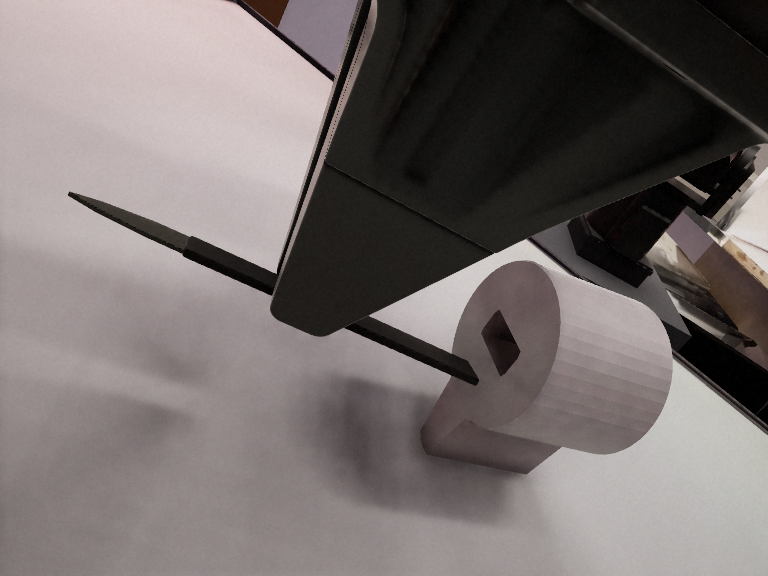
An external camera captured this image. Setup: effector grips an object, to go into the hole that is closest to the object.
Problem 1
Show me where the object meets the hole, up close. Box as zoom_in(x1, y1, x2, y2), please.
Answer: zoom_in(340, 250, 570, 480)
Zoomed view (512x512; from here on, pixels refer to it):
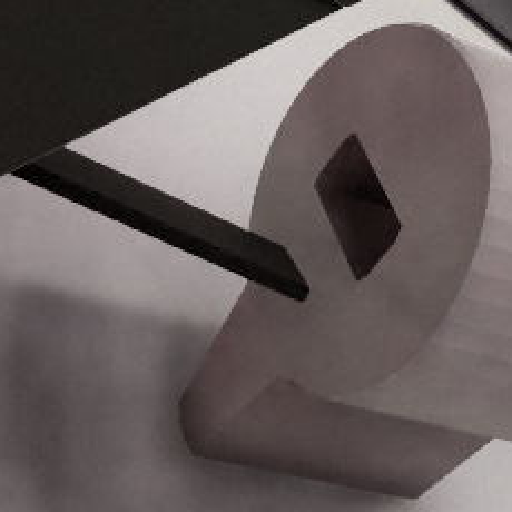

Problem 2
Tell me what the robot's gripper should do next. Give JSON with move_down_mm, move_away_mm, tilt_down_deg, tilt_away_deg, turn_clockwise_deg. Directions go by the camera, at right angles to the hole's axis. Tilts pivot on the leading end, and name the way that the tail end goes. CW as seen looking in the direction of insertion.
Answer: {"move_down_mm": -7.6, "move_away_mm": 0.7, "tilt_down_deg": 8, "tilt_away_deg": -6, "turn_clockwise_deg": 15}
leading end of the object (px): (295, 275)
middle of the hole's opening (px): (355, 205)
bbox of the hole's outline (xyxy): [312, 128, 404, 286]
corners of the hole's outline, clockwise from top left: (353, 128), (404, 230), (358, 286), (312, 182)
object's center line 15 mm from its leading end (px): (153, 211)
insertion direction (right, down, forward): [0.87, 0.27, 0.42]
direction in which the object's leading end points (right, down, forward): [0.86, 0.41, 0.30]
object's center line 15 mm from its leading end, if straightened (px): (153, 236)
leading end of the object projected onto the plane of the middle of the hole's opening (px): (338, 287)
